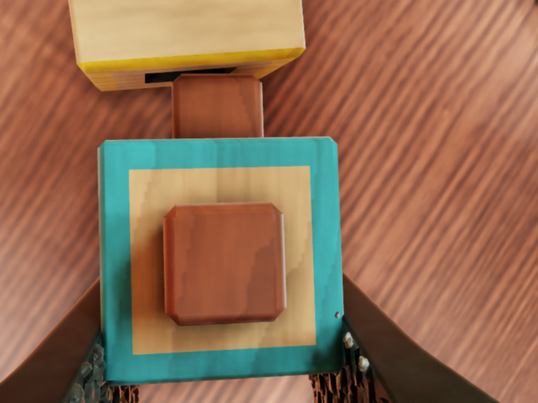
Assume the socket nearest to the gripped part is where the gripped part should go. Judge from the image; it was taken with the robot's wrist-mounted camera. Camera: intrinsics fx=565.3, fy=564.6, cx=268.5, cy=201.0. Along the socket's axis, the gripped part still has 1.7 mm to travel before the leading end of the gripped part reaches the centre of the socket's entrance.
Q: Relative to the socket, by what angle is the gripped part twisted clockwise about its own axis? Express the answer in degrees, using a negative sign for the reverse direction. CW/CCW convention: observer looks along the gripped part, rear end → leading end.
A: -6

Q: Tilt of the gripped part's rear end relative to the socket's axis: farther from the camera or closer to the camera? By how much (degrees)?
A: Closer, 9°

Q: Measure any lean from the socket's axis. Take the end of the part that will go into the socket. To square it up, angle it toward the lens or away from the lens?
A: Toward the lens

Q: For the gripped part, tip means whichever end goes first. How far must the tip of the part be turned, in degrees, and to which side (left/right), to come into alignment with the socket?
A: 5 degrees, left

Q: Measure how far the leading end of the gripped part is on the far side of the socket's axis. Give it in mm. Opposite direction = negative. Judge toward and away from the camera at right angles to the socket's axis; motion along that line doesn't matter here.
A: -3.0
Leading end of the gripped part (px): x=216, y=82
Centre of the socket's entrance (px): x=188, y=76
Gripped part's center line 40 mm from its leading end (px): x=223, y=336
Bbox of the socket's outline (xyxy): [144, 67, 238, 83]
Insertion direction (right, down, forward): [-0.10, -0.99, -0.12]
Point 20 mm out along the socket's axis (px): x=202, y=197
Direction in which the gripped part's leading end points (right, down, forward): [-0.03, -1.00, 0.04]
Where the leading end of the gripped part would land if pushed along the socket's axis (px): x=215, y=71
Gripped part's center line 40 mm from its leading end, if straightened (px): x=242, y=324
